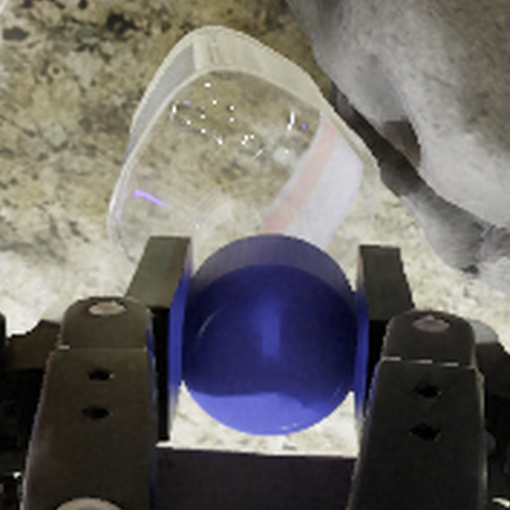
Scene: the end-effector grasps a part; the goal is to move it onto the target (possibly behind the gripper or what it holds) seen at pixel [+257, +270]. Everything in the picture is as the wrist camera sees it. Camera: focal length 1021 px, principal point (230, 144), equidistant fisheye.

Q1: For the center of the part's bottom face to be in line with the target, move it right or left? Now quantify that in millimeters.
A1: 1 mm left

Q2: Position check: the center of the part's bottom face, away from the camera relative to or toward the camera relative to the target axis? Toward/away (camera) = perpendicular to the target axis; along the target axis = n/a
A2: toward

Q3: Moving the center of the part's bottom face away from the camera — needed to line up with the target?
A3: yes

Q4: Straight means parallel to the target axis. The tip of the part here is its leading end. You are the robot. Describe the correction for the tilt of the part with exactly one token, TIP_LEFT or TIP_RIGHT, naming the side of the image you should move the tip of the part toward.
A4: TIP_LEFT

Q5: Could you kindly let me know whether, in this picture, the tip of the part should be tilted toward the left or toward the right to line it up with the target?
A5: The tip should be tilted toward the left.

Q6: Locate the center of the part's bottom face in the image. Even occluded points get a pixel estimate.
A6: (269, 316)

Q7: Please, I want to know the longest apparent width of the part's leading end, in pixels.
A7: 175

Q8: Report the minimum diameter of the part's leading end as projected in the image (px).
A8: 161

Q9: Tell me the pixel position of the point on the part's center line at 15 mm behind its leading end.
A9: (268, 350)

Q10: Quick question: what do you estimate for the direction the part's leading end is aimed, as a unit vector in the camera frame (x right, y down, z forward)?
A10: [0.05, -0.20, 0.98]

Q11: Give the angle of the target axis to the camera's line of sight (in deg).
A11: 19

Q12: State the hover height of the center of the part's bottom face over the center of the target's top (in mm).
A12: 30

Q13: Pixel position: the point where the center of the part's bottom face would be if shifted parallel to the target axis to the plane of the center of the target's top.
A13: (259, 262)

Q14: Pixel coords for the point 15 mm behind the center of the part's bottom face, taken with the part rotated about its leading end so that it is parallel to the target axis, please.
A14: (276, 350)
